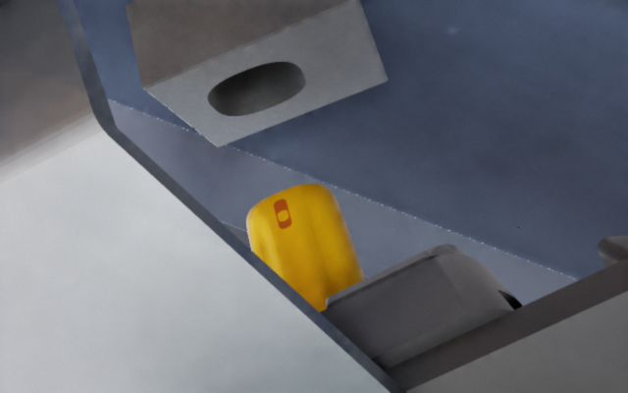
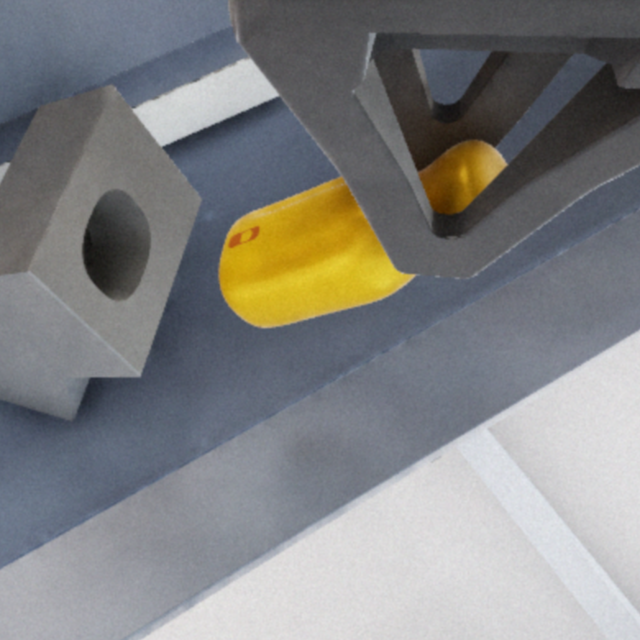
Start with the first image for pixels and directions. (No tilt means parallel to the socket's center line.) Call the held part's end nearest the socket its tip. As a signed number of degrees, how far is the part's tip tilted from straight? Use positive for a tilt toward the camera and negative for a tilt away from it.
-13°
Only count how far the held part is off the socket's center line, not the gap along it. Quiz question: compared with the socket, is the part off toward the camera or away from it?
Away from it
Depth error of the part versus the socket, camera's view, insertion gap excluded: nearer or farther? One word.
farther
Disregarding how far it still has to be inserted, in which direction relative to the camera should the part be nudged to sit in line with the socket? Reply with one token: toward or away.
toward
